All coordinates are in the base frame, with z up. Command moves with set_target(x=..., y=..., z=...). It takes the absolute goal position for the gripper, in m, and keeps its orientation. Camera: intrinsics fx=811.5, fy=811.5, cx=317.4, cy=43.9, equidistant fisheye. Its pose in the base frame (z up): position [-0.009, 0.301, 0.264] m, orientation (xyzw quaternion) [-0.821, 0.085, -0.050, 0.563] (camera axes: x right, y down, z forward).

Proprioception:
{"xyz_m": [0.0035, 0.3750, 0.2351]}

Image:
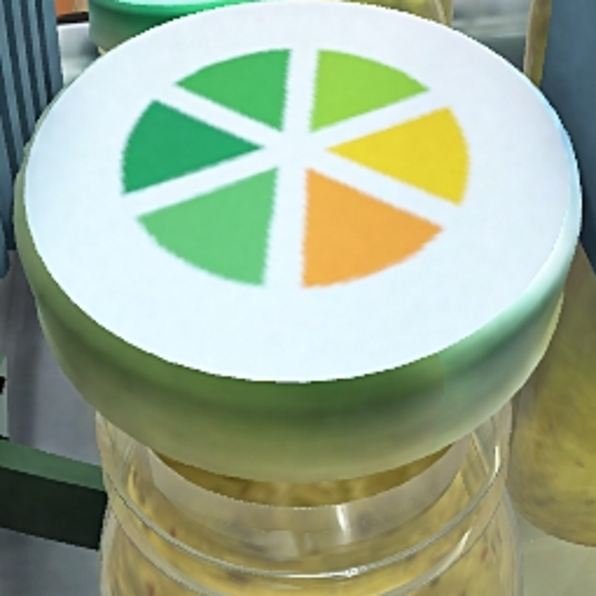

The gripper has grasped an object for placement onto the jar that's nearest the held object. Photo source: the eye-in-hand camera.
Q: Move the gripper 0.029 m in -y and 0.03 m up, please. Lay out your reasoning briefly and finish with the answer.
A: Now at [0.0035, 0.3750, 0.2351]
Move by [0.0000, -0.0290, 0.0300]
x: 0.0035 + 0.0000 = 0.0035
y: 0.3750 - 0.0290 = 0.3460
z: 0.2351 + 0.0300 = 0.2651
Final answer: set_target(x=0.0035, y=0.3460, z=0.2651)

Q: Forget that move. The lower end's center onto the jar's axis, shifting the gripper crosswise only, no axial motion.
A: set_target(x=0.0033, y=0.3741, z=0.2351)
